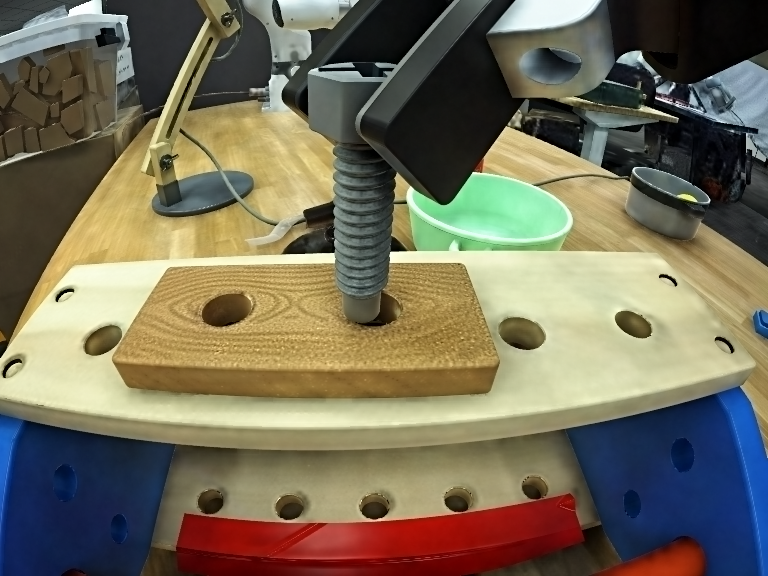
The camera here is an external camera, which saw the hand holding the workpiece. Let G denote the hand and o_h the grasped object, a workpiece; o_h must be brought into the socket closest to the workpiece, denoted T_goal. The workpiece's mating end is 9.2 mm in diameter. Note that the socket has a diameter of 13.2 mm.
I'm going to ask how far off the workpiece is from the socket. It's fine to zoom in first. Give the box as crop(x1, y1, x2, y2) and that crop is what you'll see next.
crop(260, 160, 500, 400)
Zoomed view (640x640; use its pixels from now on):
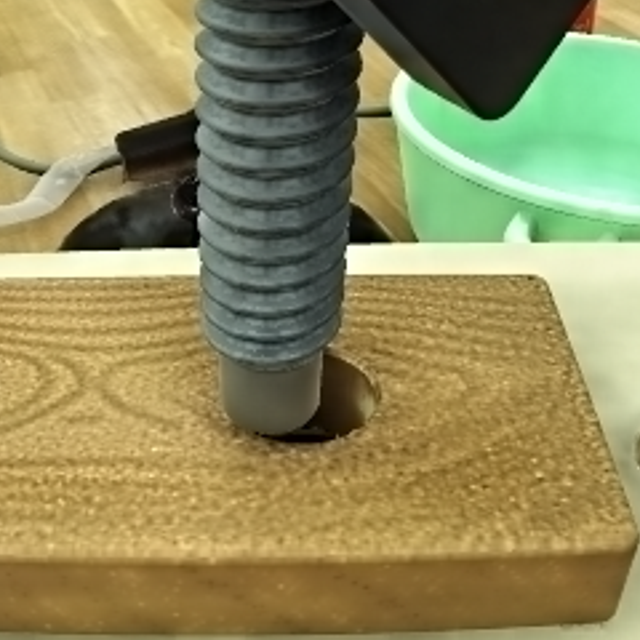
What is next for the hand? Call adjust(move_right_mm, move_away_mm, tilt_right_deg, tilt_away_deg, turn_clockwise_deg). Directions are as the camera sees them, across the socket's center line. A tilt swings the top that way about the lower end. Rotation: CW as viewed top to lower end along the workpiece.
adjust(2.9, 4.0, -2, 5, 0)
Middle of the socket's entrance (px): [302, 391]
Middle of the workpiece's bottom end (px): [269, 402]
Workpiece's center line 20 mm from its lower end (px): [274, 205]
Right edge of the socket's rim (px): [376, 390]
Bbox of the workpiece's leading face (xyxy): [220, 368, 319, 437]
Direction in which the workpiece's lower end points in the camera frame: [-0.05, 0.76, 0.65]
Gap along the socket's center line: 2 mm
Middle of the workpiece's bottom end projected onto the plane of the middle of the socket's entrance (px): [270, 420]
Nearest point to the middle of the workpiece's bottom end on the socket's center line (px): [302, 373]
